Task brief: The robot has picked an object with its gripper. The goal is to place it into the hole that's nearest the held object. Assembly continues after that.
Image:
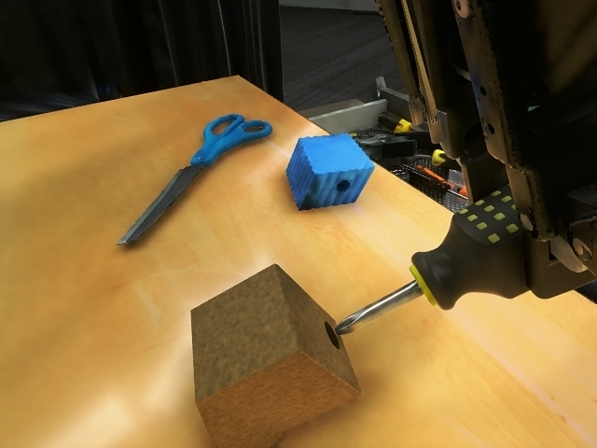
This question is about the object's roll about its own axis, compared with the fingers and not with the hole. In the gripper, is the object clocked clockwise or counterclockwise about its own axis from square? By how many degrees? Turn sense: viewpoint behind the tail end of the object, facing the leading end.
Unclear from this view: probably between 18 degrees clockwise and 13 degrees counterclockwise. A closer look or another angle would help.
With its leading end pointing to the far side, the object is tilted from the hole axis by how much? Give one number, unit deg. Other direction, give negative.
0
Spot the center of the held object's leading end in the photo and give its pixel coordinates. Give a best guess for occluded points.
(336, 332)
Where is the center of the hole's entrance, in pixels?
(332, 335)
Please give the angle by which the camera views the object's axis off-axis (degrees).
77 degrees
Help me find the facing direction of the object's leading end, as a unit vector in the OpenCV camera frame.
[-0.85, 0.51, 0.17]
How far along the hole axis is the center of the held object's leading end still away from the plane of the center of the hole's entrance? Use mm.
2 mm
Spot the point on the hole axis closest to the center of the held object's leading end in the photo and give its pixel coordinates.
(336, 333)
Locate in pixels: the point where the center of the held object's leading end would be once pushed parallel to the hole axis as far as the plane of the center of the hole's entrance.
(331, 334)
